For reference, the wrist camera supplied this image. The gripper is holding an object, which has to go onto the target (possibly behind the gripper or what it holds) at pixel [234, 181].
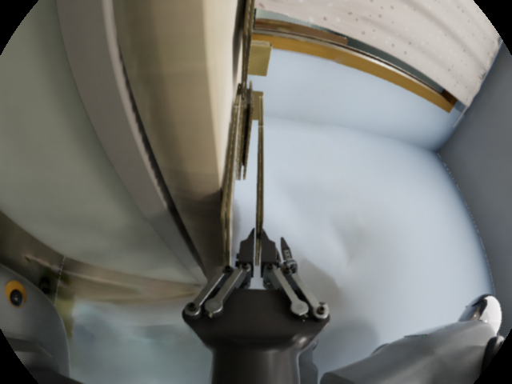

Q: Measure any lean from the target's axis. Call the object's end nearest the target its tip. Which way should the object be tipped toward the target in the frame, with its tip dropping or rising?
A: rising
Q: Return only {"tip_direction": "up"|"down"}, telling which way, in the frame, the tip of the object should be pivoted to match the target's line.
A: {"tip_direction": "up"}
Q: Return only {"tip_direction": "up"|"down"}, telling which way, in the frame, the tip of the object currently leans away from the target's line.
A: {"tip_direction": "down"}
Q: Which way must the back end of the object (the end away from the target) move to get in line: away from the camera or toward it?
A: Away from the camera
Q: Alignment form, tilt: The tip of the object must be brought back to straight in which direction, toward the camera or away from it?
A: The tip must be brought back 6° toward the camera.
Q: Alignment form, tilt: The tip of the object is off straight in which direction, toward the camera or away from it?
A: The tip is off straight by 6° away from the camera.
